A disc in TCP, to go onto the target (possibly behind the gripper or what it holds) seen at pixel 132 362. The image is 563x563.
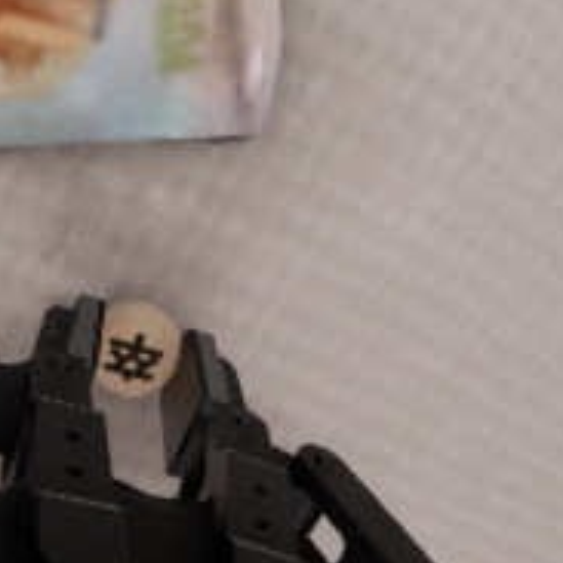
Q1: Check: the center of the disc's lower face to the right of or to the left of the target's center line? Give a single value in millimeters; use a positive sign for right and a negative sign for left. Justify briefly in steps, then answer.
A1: Leading end at [133, 339], target at [132, 362]
Gap along the axis ≈ 3.9 mm
Pushed straight on, it lands at [132, 333]
Its miss has a component of 1.2 px right
Scale that way ≈ 3.62 px/mm
Offset = 1.2 / 3.62 = 0.3 mm
Answer: 0.3
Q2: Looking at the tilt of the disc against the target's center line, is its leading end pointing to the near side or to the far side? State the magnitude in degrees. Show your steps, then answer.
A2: Leading end at [133, 339]
10 mm back along its center line: [133, 356]
If it were straight, that would be at [133, 356]
The difference has a component of 0.6 px to the near side
At about 3.46 px/mm, that's 0.6 / 3.46 = 0.2 mm
Its back end leans asin(0.2 / 10) = 1° that way, so its leading end points to the far side
Answer: 1 degree to the far side
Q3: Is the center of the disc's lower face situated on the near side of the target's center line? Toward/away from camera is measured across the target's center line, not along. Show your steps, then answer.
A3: Leading end at [133, 339], target at [132, 362]
Gap along the axis ≈ 3.9 mm
Pushed straight on, it lands at [132, 333]
Its miss has a component of 29.6 px to the near side
Scale that way ≈ 3.22 px/mm
Offset = 29.6 / 3.22 = 9.2 mm
Answer: yes
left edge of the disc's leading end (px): [89, 340]
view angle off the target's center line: 28 degrees
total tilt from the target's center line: 1 degree
